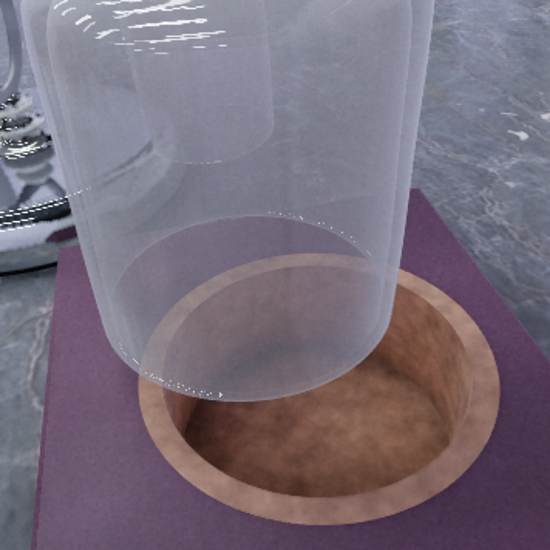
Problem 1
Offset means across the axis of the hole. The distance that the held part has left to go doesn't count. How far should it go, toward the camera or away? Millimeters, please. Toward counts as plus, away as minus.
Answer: +13 mm

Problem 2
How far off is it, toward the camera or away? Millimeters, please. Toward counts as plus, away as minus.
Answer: -13 mm

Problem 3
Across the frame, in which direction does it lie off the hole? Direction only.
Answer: left

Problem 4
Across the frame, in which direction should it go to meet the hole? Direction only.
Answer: right

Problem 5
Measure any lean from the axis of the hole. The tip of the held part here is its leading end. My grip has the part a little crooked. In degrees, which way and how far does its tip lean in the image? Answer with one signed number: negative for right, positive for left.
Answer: 1.6°

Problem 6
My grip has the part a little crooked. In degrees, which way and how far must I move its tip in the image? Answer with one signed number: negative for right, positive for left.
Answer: -1.6°

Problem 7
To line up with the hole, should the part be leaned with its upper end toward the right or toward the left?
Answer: Its upper end should be leaned toward the left.
